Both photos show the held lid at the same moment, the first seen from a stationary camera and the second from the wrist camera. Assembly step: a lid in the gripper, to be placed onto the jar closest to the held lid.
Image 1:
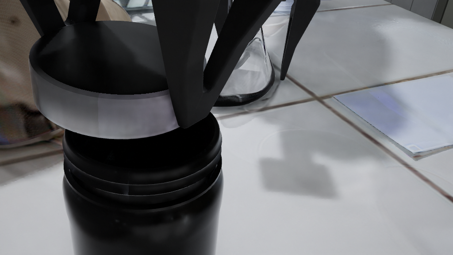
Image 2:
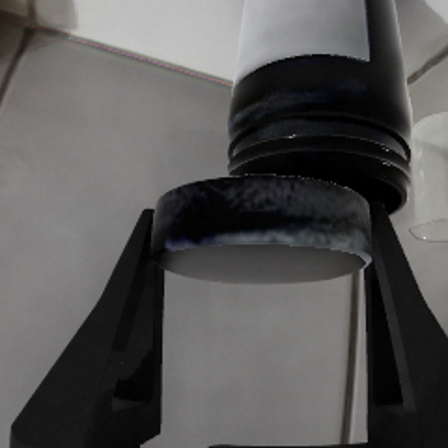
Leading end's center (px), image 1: [121, 90]
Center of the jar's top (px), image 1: [144, 125]
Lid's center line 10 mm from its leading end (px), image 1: [121, 68]
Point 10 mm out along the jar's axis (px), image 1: [143, 102]
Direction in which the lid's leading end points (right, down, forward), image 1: [-0.14, 0.81, 0.57]
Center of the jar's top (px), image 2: [317, 203]
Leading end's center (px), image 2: [261, 215]
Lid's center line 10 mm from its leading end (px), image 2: [261, 247]
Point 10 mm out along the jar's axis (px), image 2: [316, 233]
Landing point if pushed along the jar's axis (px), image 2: [263, 195]
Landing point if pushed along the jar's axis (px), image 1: [122, 105]

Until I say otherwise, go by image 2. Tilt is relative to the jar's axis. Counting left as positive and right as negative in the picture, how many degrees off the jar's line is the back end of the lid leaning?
-4°

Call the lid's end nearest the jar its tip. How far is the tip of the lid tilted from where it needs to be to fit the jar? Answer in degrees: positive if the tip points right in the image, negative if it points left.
-4°

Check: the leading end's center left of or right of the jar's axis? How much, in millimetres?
17.2 mm left

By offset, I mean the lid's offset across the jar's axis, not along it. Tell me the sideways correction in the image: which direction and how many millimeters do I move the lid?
Right, 17.2 mm

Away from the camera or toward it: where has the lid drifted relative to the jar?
Toward it

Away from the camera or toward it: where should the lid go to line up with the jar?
Away from it
